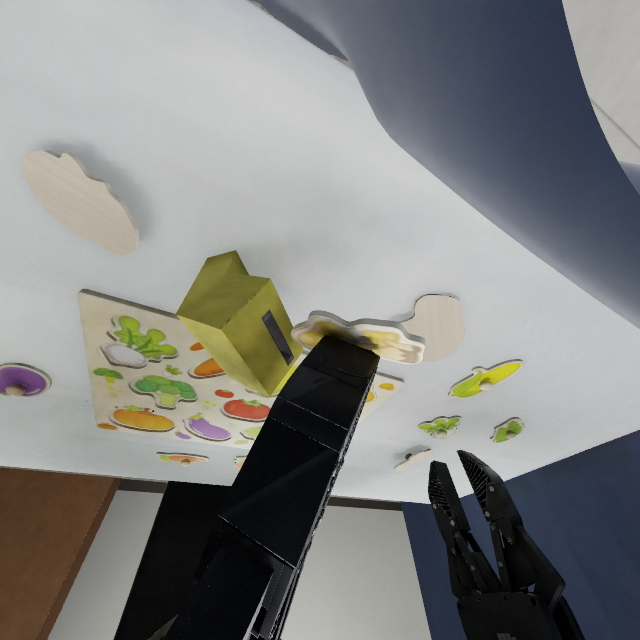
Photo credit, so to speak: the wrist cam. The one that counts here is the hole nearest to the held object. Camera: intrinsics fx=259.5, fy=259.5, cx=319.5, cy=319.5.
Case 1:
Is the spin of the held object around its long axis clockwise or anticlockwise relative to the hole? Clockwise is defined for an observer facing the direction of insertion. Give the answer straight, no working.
Anticlockwise

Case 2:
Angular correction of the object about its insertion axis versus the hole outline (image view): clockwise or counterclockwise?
clockwise

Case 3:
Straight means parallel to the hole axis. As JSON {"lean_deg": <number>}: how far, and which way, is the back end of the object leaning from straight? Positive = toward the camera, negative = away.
{"lean_deg": 11}

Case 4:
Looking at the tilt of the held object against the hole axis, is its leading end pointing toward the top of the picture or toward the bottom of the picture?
Down

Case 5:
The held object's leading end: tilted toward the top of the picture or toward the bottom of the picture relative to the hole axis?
Down
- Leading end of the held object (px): (298, 341)
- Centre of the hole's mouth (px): (279, 339)
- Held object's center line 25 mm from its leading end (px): (334, 341)
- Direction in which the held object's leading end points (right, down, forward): [-0.76, 0.05, 0.65]
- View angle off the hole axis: 51 degrees
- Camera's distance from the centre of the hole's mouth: 15.2 cm

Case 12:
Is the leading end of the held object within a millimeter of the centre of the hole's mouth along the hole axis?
No
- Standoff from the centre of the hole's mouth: 13.5 mm
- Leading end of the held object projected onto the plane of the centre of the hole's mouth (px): (280, 335)
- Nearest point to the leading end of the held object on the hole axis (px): (297, 345)
